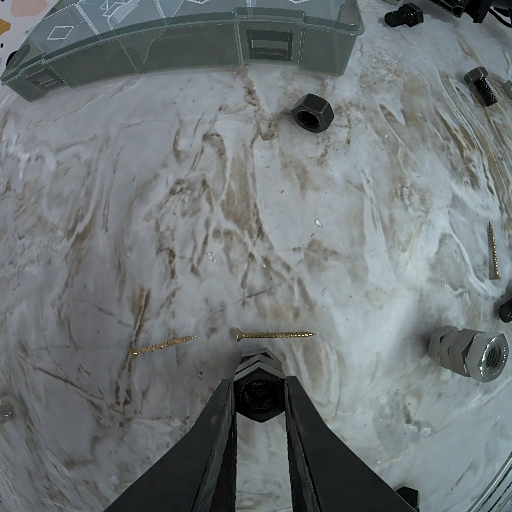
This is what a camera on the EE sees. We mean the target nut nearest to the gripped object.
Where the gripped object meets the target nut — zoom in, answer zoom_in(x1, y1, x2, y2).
zoom_in(200, 330, 300, 430)
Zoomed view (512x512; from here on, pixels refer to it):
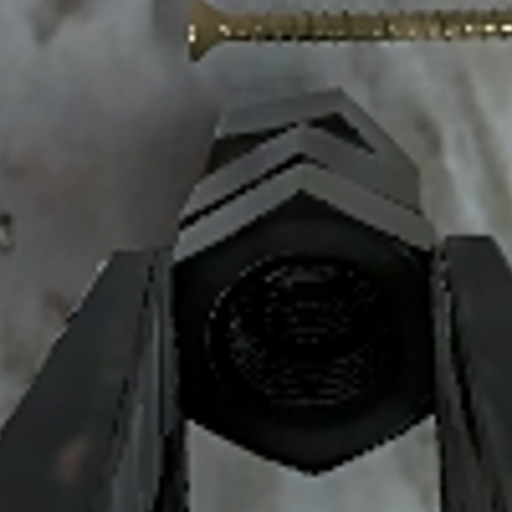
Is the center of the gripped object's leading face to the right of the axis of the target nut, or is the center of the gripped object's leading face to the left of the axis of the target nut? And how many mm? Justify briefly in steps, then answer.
Leading end at (311, 294), target nut at (304, 286)
Gap along the axis ≈ 2.5 mm
Pushed straight on, it lands at (312, 283)
Its miss has a component of 8.3 px right
Scale that way ≈ 11.87 px/mm
Offset = 8.3 / 11.87 = 0.7 mm
Answer: right, 0.7 mm
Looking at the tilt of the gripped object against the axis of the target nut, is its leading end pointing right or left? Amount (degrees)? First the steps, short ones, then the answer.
Leading end at (311, 294)
10 mm back along its center line: (309, 335)
If it were straight, that would be at (307, 342)
The difference has a component of 1.2 px right
At about 13.26 px/mm, that's 1.2 / 13.26 = 0.1 mm
Its rear end leans asin(0.1 / 10) = 1° that way, so its leading end points left
Answer: left, 1 deg
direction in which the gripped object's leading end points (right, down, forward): [0.04, 0.17, 0.98]
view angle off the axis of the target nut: 22 deg
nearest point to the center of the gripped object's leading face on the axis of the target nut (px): (302, 297)
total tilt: 4 deg
